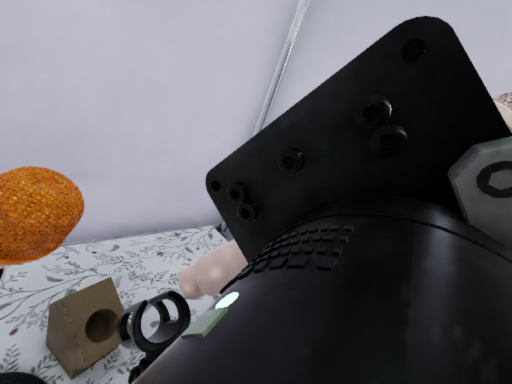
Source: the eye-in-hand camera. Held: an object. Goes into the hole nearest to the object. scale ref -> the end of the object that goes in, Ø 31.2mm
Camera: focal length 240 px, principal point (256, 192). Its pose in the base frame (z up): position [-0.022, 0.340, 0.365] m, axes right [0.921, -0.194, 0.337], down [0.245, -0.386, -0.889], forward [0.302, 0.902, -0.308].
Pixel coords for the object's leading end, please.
(190, 283)

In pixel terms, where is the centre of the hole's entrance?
(102, 325)

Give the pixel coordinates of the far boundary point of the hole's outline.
(118, 319)

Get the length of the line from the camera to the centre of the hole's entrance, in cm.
38.2 cm

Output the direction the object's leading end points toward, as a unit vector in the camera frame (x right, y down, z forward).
[-0.81, 0.45, 0.39]

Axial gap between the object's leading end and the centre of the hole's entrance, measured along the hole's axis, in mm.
Can't tell exactly at this size: roughly 171 to 211 mm. A closer look would help.

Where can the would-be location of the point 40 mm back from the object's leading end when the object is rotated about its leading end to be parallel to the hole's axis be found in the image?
(226, 270)

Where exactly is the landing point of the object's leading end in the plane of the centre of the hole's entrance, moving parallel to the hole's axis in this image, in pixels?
(86, 320)

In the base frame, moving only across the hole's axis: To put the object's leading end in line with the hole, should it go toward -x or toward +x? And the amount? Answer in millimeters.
+x, 17 mm

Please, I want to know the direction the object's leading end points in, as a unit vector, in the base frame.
[-0.52, 0.33, -0.79]

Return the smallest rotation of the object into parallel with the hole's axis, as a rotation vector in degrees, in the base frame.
[5, -2, -4]

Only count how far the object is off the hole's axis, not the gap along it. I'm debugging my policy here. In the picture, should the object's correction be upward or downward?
Downward

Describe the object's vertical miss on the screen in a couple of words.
Too far up

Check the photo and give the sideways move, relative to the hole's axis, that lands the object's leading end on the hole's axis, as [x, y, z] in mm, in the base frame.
[17.3, 2.7, -8.8]

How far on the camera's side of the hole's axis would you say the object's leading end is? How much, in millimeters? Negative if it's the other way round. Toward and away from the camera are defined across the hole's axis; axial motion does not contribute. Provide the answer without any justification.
16

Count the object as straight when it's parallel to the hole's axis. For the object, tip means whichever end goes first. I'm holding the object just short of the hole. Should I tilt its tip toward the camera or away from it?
Away from the camera.
